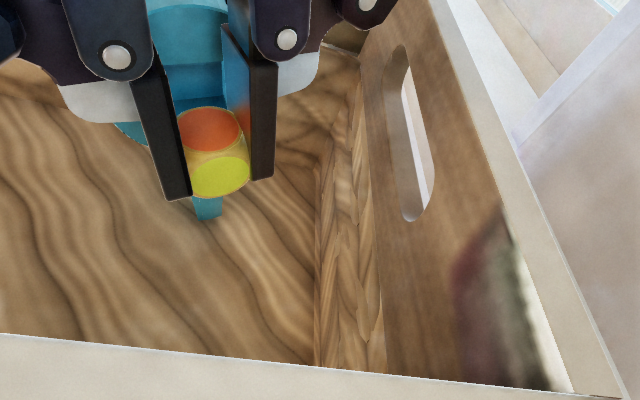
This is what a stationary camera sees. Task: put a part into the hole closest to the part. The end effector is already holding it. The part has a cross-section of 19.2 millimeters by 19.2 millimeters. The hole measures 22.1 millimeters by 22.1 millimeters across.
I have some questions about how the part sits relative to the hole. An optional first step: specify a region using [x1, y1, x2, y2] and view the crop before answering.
[30, 20, 250, 240]
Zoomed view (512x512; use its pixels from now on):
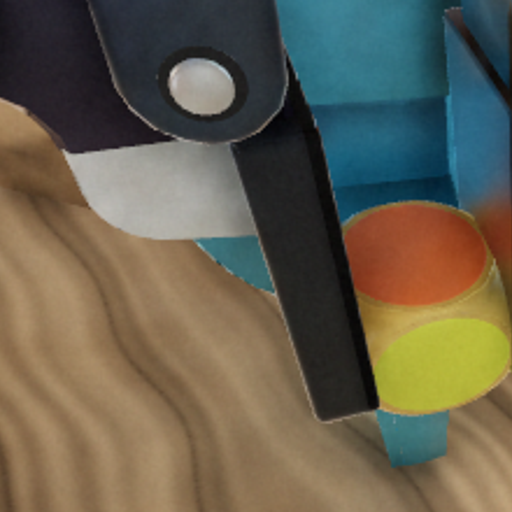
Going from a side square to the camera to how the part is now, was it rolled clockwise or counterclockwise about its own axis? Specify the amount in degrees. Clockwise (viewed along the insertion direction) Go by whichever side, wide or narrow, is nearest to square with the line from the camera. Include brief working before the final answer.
Across its leading end, its midline runs from [321, 271] to [470, 242]
Square to the camera, that would run from [325, 281] to [469, 233]
So it's rolled about 11° clockwise
Final answer: clockwise, 11°
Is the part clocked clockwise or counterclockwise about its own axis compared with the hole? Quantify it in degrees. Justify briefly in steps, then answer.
Across its leading end, its midline runs from [321, 271] to [470, 242]
Matched to the hole, that would run from [321, 270] to [471, 244]
So it's rolled about 1° counterclockwise
Final answer: counterclockwise, 1°
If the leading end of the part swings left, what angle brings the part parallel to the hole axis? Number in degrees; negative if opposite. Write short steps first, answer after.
Leading end at [398, 256]
10 mm back along its center line: [421, 311]
If it were straight, that would be at [415, 311]
The difference has a component of 4.7 px right
At about 8.3 px/mm, that's 4.7 / 8.3 = 0.6 mm
Its back end leans asin(0.6 / 10) = 3° that way, so its leading end points left
Final answer: -3
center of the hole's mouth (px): [388, 169]
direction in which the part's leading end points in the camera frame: [-0.43, -0.77, 0.47]
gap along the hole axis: 18.9 mm
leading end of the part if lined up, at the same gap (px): [417, 258]
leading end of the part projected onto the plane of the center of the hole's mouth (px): [370, 167]
